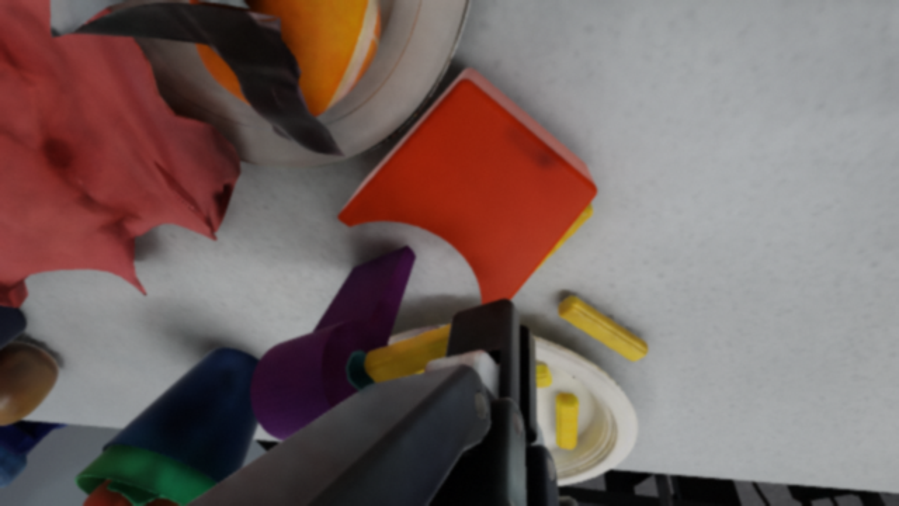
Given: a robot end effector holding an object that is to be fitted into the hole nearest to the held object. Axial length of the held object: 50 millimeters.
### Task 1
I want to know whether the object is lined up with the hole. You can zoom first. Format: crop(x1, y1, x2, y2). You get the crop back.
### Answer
crop(310, 290, 460, 440)
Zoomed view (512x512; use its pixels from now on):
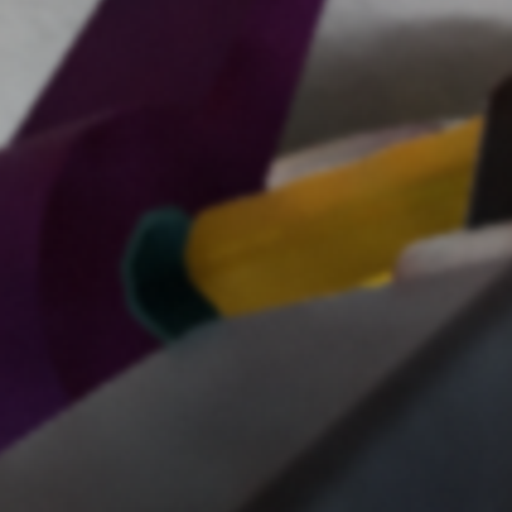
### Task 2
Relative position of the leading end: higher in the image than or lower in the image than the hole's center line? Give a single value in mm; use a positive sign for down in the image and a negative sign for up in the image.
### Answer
-0.4
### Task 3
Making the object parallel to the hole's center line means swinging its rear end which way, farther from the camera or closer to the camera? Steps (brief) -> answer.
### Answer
If it were straight, the object would be seen about 48° from end-on
It's seen about 56° from end-on
Its rear end leans 56 - 48 = 8° farther from the camera, so its leading end points closer to the camera
Answer: closer
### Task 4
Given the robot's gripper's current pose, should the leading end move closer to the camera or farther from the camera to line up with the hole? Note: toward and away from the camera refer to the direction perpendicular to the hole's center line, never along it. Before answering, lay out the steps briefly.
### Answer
Leading end at [211, 270], hole at [179, 281]
Gap along the axis ≈ 1.5 mm
Pushed straight in, it lands at [201, 272]
Its miss has a component of 22.9 px farther from the camera
Scale that way ≈ 6.52 px/mm
Offset = 22.9 / 6.52 = 3.5 mm
Answer: closer
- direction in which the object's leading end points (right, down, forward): [-0.88, 0.36, 0.31]
